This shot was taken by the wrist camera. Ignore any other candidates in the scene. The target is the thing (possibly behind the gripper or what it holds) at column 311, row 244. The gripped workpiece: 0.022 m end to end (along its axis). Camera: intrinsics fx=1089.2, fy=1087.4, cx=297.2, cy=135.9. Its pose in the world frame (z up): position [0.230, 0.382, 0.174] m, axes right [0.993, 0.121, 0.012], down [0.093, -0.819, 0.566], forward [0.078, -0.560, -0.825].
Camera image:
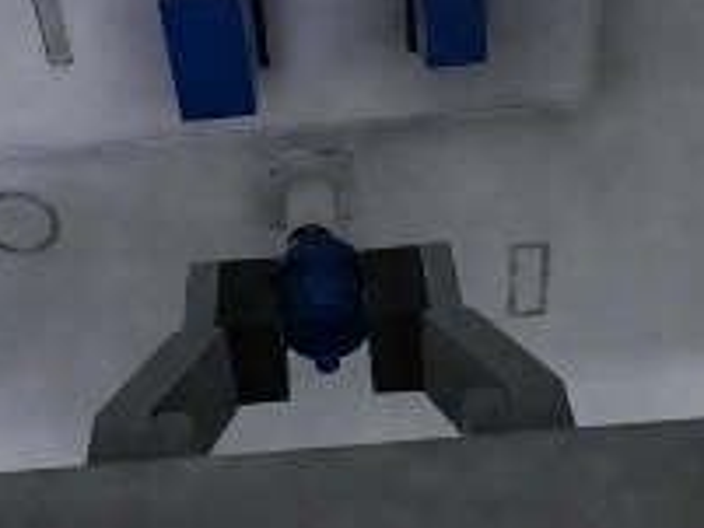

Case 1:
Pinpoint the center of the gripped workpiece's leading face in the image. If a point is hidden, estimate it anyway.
(321, 268)
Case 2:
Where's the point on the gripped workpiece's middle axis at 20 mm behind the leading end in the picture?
(326, 356)
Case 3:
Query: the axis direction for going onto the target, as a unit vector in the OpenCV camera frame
[-0.01, -0.57, 0.82]
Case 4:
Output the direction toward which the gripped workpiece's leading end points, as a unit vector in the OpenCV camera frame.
[-0.02, -0.58, 0.81]
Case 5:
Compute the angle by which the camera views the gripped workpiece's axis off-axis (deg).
43°
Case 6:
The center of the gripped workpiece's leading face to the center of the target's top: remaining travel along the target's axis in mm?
11.5 mm
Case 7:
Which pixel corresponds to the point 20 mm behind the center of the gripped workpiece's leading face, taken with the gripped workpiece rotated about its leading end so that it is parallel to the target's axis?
(325, 354)
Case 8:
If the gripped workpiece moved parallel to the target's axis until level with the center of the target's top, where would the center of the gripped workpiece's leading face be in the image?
(319, 225)
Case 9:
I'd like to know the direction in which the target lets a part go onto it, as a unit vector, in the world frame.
[0.00, 0.00, -1.00]
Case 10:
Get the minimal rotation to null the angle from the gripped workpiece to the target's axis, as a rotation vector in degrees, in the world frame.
[-1, -1, 0]
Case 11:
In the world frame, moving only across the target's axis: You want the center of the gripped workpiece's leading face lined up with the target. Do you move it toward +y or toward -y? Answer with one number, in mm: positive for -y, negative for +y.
4.6
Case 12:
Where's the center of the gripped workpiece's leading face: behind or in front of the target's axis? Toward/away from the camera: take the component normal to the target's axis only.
In front
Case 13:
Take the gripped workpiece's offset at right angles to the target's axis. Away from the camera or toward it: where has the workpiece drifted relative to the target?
Toward it
